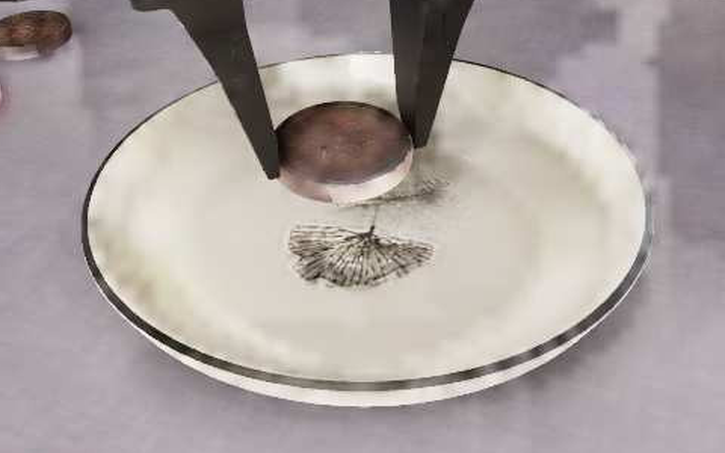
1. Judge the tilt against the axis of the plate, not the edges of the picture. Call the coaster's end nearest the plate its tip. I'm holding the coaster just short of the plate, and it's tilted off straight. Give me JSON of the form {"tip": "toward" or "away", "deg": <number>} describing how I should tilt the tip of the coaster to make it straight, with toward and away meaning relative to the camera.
{"tip": "toward", "deg": 5}
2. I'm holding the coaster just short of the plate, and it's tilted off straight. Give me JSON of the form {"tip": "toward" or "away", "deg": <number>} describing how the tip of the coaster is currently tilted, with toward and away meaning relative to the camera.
{"tip": "away", "deg": 5}
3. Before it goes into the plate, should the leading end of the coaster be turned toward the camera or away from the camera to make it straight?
toward
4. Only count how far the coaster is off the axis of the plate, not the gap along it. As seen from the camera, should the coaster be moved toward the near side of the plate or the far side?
near
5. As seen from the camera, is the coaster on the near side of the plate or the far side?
far
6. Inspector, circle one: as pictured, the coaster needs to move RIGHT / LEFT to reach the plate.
Right
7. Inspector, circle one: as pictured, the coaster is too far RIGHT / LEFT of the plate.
Left
